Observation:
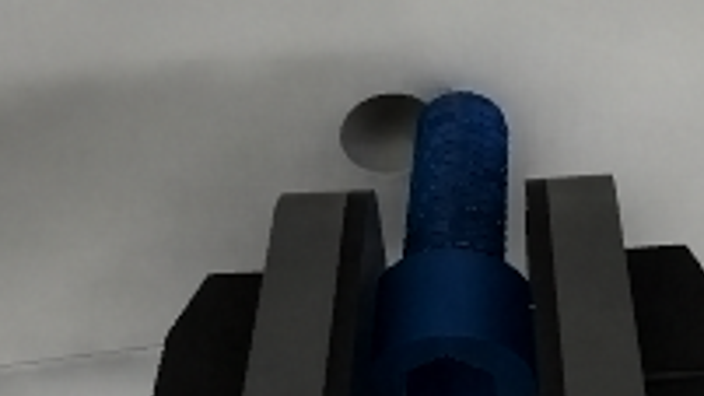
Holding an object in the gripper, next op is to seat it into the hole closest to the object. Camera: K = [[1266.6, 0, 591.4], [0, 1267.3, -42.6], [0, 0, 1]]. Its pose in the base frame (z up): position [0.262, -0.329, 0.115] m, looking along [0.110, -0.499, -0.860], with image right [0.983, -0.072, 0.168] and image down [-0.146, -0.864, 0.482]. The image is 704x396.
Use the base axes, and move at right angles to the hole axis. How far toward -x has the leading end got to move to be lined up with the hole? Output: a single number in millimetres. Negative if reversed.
6.6

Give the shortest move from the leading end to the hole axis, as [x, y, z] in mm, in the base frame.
[-6.6, -0.9, 0.0]

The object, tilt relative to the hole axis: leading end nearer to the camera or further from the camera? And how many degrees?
nearer, 7 degrees

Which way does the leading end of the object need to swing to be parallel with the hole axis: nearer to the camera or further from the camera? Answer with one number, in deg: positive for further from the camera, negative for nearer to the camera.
7

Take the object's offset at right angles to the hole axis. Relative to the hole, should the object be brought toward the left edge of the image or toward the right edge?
It should be brought toward the left edge.

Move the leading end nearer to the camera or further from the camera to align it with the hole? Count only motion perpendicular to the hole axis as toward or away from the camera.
further

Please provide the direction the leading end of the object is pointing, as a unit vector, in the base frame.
[0.13, 0.11, -0.99]

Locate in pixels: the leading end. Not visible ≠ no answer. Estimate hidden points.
(462, 125)

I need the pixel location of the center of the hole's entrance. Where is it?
(391, 135)

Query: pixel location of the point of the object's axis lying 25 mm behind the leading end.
(452, 359)

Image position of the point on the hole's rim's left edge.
(341, 141)

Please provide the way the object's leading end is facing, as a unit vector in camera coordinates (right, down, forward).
[-0.05, -0.59, 0.80]

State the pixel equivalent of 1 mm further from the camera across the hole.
8.8

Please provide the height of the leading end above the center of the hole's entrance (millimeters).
1.4 mm

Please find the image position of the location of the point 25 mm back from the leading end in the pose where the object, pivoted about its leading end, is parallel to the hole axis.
(490, 327)

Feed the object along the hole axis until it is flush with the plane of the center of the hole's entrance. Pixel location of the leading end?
(461, 116)

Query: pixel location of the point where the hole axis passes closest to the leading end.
(391, 145)
